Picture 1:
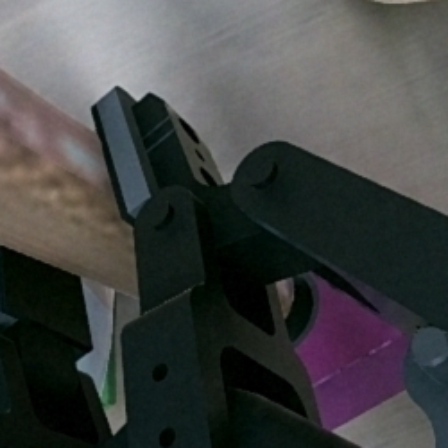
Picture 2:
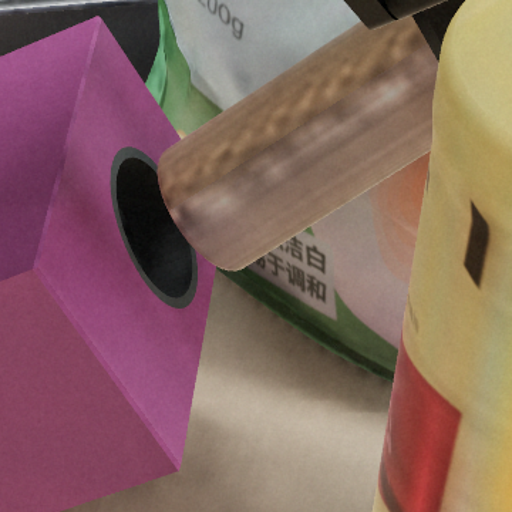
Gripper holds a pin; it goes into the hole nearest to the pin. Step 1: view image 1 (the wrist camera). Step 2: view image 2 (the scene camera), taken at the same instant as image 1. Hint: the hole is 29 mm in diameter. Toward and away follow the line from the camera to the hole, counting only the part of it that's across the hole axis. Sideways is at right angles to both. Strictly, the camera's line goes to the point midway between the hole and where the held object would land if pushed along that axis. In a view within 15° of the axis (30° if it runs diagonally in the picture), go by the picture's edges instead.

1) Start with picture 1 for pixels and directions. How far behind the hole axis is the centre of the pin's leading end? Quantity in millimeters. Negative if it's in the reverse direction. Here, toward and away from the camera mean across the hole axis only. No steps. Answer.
0.5
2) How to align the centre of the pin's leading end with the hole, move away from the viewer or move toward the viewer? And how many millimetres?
toward, 0.5 mm
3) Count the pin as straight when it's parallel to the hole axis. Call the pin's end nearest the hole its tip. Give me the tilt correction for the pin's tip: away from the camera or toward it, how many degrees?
Toward the camera, 9°
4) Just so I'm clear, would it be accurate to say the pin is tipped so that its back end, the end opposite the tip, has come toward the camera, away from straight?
Yes
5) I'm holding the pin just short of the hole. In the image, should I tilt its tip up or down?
Down
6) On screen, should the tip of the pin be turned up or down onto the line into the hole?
down
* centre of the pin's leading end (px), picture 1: [254, 296]
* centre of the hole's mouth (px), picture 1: [270, 310]
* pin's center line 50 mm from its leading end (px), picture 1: [156, 244]
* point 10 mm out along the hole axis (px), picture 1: [254, 297]
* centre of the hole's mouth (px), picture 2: [154, 227]
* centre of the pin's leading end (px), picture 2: [199, 212]
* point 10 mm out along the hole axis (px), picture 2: [199, 210]
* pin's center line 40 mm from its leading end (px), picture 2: [362, 107]
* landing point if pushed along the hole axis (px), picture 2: [156, 228]
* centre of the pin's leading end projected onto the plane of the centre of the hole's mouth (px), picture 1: [269, 309]
